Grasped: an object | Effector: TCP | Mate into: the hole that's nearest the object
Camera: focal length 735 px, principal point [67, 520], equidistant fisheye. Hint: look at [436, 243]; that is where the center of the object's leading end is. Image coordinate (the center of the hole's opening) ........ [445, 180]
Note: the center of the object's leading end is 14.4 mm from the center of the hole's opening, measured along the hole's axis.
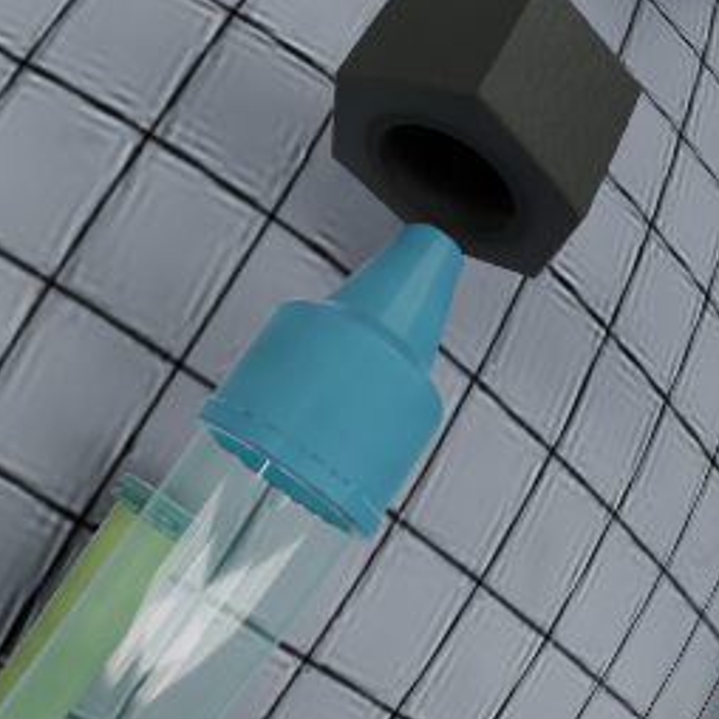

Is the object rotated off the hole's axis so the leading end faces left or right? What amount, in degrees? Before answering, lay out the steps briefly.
Leading end at [436, 243]
50 mm back along its center line: [271, 491]
If it were straight, that would be at [275, 494]
The difference has a component of 4.2 px left
At about 6.52 px/mm, that's 4.2 / 6.52 = 0.6 mm
Its back end leans asin(0.6 / 50) = 1° that way, so its leading end points right
So: Right, 1°
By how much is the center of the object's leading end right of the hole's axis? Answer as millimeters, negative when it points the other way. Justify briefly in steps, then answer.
Leading end at [436, 243], hole at [445, 180]
Gap along the axis ≈ 14.4 mm
Pushed straight in, it lands at [471, 182]
Its miss has a component of 23.5 px right
Scale that way ≈ 5.82 px/mm
Offset = 23.5 / 5.82 = 4.0 mm
So: +4.0
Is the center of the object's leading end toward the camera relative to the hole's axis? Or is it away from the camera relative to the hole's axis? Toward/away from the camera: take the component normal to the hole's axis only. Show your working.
Leading end at [436, 243], hole at [445, 180]
Gap along the axis ≈ 14.4 mm
Pushed straight in, it lands at [471, 182]
Its miss has a component of 13.1 px toward the camera
Scale that way ≈ 2.9 px/mm
Offset = 13.1 / 2.9 = 4.5 mm
So: Toward
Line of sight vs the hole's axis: 58°
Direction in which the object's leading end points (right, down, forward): [0.57, -0.81, -0.12]
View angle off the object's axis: 63°
